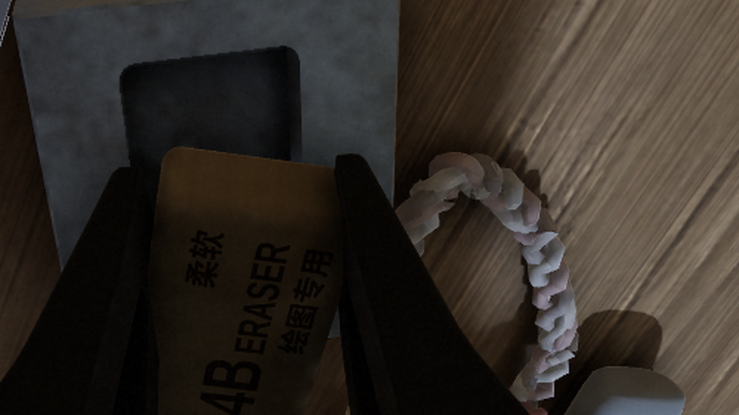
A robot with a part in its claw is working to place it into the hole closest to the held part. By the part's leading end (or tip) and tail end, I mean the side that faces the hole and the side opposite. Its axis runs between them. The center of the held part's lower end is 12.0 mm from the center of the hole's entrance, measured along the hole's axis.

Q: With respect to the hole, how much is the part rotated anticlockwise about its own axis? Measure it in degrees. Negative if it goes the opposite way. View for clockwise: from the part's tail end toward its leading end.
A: -12

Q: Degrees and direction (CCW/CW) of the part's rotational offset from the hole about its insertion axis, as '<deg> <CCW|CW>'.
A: 12 CW

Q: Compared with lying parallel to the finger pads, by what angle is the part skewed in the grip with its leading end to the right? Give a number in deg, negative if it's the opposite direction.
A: 0

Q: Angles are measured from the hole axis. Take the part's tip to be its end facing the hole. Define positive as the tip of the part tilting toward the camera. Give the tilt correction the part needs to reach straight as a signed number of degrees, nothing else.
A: -5

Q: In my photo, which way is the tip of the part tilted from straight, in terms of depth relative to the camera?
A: Toward the camera

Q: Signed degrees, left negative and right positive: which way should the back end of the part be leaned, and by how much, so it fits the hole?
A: +12°

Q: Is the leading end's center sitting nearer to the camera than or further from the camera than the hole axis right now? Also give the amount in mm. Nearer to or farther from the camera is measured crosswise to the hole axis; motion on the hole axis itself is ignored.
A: 7.6 mm further

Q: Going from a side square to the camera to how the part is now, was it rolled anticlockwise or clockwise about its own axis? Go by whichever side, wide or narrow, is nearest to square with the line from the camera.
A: clockwise
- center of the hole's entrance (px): (219, 183)
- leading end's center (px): (236, 266)
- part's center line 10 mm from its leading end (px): (236, 313)
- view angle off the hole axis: 26°
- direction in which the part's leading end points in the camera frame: [0.02, -0.59, 0.80]
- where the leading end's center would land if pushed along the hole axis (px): (223, 227)
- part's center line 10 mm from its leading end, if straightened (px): (249, 304)
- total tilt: 13°
